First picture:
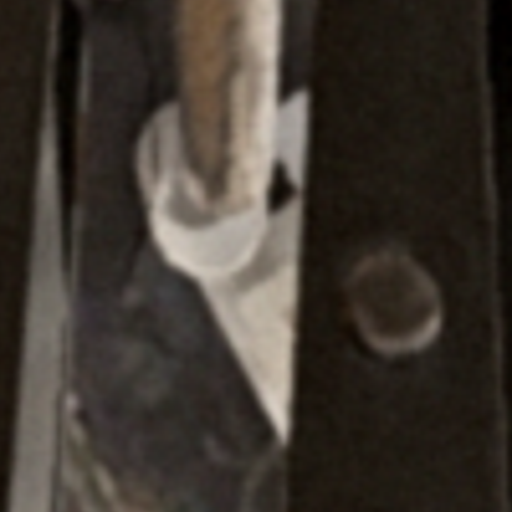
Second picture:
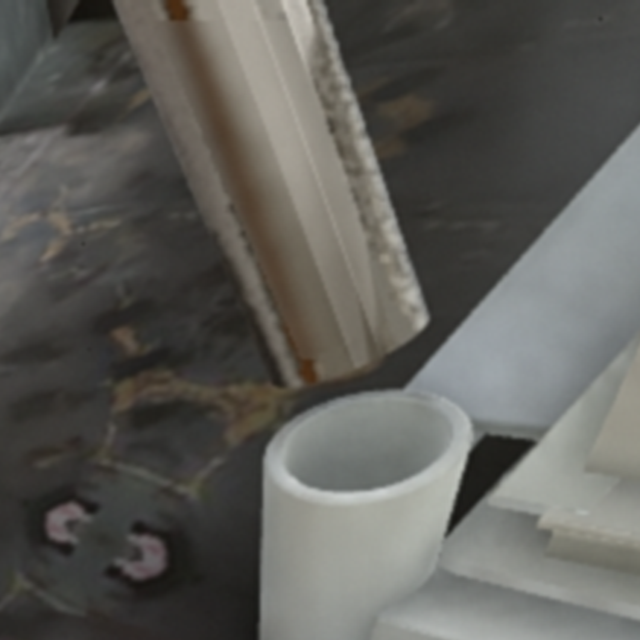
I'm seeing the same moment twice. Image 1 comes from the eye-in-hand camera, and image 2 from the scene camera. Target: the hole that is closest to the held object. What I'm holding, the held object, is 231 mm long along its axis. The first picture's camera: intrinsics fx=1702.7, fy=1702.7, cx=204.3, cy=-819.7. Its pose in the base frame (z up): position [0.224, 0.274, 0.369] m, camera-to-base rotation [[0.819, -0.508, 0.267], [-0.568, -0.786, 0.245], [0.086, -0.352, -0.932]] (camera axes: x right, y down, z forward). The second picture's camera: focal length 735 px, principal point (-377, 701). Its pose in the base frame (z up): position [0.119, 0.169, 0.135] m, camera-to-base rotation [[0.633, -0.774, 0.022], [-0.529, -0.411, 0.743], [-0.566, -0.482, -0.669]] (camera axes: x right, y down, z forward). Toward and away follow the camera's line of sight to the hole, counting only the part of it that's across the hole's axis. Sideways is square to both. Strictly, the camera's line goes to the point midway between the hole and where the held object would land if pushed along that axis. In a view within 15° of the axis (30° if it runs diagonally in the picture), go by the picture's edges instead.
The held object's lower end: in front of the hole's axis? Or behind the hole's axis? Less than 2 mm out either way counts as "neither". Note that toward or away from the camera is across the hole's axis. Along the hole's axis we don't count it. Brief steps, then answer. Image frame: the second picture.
Leading end at (345, 350), hole at (362, 443)
Gap along the axis ≈ 9.2 mm
Pushed straight in, it lands at (339, 402)
Its miss has a component of 45.3 px away from the viewer
Scale that way ≈ 5.45 px/mm
Offset = 45.3 / 5.45 = 8.3 mm
Answer: behind

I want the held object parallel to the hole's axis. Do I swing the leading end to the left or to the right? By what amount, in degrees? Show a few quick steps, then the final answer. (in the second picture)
Leading end at (345, 350)
30 mm back along its center line: (265, 137)
If it were straight, that would be at (370, 127)
The difference has a component of 118.5 px to the left
At about 12.39 px/mm, that's 118.5 / 12.39 = 9.6 mm
Its tail end leans asin(9.6 / 30) = 19° that way, so its leading end points to the right
Answer: 19° left

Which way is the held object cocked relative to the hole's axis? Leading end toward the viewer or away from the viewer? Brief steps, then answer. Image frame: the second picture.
If it were straight, the held object would be seen about 48° from end-on
It's seen about 69° from end-on
Its tail end leans 69 - 48 = 21° away from the viewer, so its leading end points toward the viewer
Answer: toward
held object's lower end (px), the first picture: (226, 165)
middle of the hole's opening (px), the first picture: (209, 211)
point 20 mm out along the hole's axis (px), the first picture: (220, 237)
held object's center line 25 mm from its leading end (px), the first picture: (226, 113)
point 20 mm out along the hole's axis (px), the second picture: (380, 323)
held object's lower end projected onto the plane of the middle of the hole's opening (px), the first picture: (221, 155)
